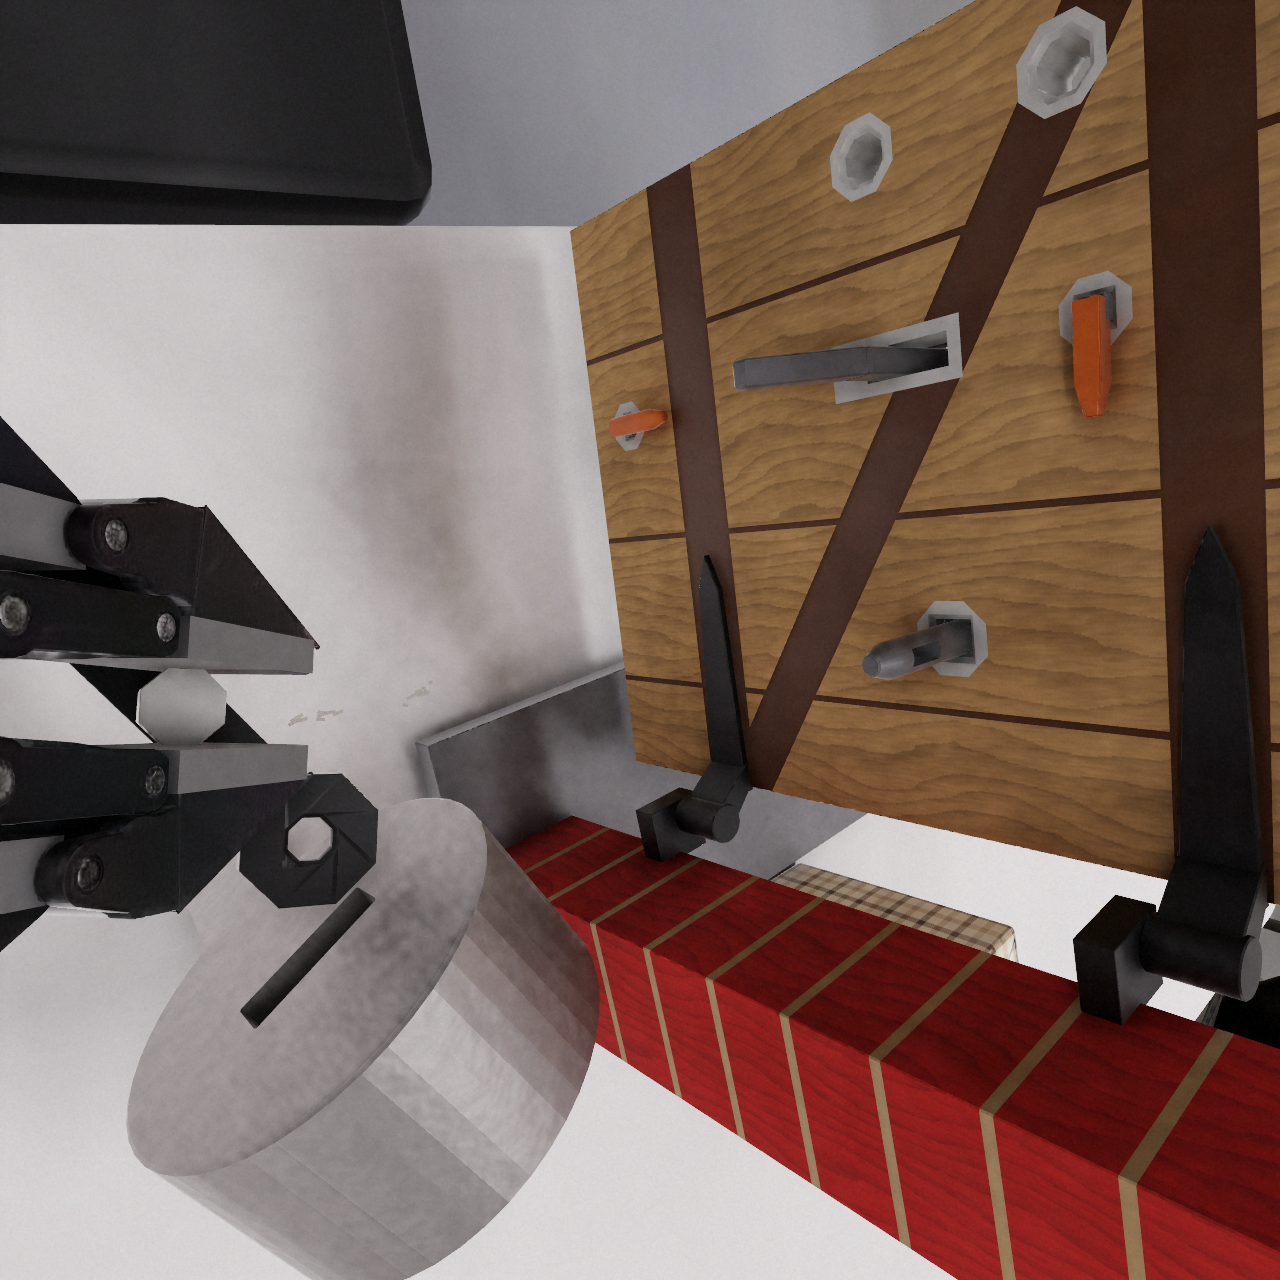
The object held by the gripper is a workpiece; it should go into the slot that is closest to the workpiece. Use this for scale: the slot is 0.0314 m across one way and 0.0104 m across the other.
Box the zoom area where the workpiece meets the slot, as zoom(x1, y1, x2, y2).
zoom(70, 570, 630, 1130)
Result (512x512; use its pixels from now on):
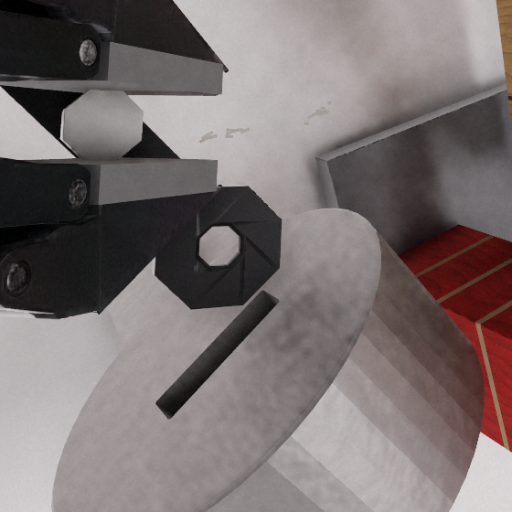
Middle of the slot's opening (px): (218, 350)
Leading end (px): (259, 284)
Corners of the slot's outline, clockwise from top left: (262, 289), (280, 300), (169, 420), (154, 403)
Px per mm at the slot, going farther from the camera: 2.1
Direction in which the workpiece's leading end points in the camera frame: [0.60, 0.75, 0.28]
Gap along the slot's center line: 4.8 mm
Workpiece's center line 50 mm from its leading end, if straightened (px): (100, 124)
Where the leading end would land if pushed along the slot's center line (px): (272, 298)
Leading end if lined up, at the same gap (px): (204, 337)
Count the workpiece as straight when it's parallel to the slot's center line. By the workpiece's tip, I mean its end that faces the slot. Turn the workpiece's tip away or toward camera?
away
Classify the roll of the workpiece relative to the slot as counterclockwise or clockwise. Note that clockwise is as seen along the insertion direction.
Clockwise
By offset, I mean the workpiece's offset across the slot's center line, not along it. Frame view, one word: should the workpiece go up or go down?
down
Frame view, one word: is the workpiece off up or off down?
up
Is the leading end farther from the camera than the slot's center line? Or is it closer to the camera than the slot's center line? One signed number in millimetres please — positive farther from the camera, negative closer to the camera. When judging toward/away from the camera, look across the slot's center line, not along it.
-1.0
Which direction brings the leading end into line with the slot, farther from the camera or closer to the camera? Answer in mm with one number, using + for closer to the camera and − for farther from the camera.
-1.0
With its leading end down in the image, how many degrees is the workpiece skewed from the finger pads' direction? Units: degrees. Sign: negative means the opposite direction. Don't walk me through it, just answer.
45
